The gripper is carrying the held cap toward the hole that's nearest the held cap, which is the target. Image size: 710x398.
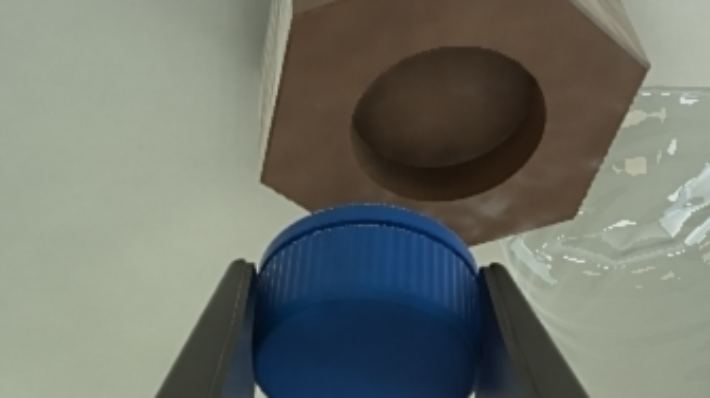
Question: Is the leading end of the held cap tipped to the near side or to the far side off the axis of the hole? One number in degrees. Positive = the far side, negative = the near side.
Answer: 1
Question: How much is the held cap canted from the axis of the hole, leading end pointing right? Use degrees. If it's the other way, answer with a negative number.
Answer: 6
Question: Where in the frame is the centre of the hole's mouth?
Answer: (447, 129)
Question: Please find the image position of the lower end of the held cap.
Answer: (367, 285)
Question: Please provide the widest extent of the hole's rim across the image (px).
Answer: 198 px
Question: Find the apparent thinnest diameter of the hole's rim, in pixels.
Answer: 152 px
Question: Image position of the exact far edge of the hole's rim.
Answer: (456, 200)
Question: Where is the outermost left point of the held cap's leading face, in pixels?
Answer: (259, 294)
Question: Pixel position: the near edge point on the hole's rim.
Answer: (438, 47)
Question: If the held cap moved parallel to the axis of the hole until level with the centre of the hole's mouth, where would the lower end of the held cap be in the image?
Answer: (351, 132)
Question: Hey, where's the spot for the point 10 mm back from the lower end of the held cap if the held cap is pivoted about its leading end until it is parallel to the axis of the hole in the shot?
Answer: (373, 341)
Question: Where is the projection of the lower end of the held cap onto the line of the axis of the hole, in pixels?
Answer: (480, 281)
